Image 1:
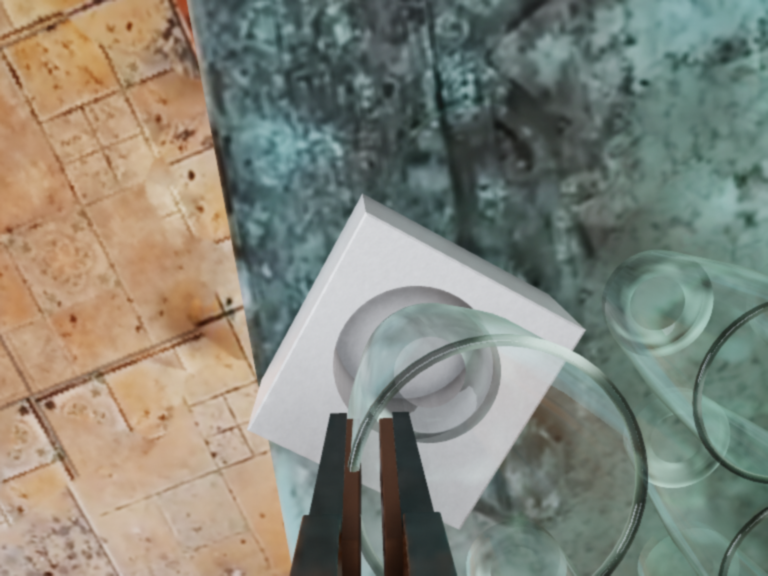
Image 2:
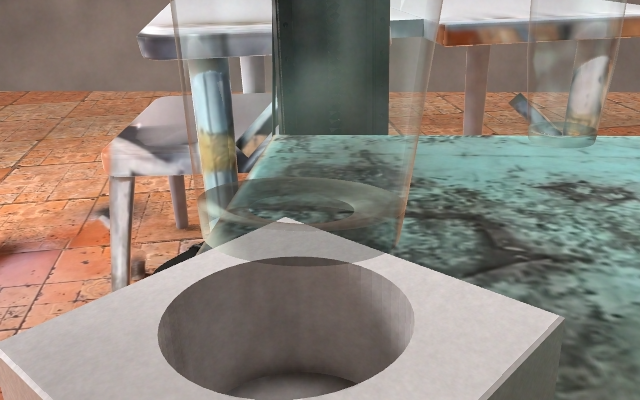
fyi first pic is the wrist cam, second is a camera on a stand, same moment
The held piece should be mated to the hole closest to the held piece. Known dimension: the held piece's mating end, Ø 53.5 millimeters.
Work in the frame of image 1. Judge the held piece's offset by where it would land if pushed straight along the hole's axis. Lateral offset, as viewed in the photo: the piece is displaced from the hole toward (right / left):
Right
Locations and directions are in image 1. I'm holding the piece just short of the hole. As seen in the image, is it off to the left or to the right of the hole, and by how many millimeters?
To the right, 4 mm
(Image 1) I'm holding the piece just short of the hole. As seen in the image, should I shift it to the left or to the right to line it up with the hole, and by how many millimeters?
To the left, 4 mm
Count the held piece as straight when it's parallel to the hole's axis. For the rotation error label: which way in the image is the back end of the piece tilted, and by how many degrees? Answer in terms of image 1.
Right, 4°
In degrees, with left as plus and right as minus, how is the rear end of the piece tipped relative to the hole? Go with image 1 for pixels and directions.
-4°
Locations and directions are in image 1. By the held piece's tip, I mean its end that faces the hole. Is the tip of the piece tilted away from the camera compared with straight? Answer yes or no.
yes
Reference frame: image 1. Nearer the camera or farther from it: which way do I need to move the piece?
Farther from it.
